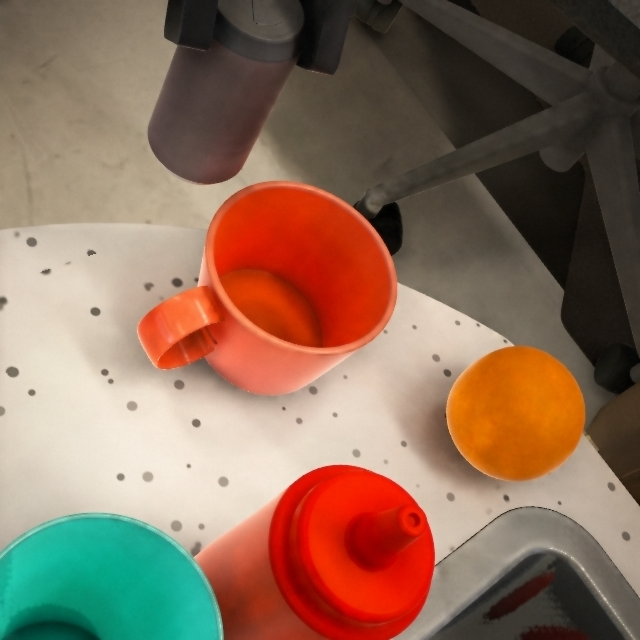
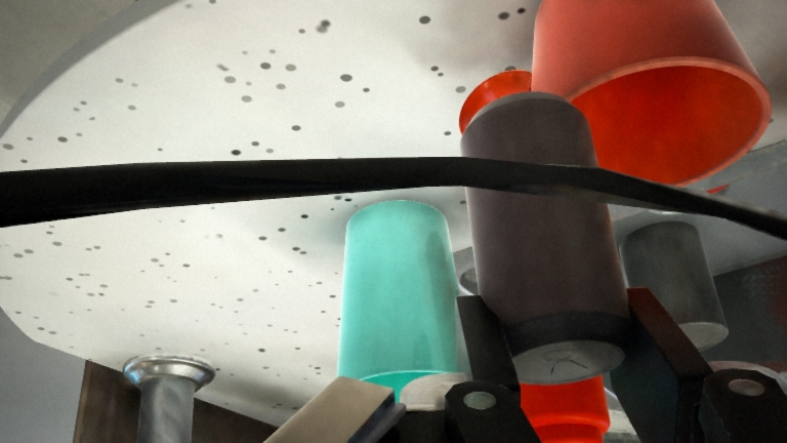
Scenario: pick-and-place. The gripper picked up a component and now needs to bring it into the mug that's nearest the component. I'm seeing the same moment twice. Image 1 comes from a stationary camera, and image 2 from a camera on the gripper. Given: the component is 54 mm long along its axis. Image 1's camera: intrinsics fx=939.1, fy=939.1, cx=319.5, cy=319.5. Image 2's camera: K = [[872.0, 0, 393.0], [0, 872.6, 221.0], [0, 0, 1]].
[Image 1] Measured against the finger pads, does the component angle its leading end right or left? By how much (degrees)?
Left, 1°
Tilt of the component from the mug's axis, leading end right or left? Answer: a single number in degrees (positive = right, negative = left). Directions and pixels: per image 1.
-1
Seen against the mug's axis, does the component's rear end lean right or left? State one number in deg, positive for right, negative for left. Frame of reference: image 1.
1
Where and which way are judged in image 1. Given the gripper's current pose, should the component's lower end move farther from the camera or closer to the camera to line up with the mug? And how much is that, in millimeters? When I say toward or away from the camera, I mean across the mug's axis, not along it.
Closer, 7 mm
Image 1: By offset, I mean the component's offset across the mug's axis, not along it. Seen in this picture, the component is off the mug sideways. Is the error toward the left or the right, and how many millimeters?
Toward the left, 42 mm
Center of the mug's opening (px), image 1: (304, 264)
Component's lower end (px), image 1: (193, 150)
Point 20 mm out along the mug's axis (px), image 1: (331, 225)
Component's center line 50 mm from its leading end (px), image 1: (252, 16)
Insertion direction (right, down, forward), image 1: [-0.37, 0.48, 0.80]
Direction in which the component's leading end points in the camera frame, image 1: [-0.38, 0.48, 0.79]
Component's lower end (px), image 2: (521, 125)
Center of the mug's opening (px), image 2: (646, 136)
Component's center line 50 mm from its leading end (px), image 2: (559, 342)
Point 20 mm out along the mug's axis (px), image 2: (663, 206)
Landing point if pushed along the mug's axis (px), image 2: (515, 80)
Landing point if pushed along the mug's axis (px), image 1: (182, 177)
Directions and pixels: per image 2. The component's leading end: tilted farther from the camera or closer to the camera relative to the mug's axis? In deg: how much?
0°
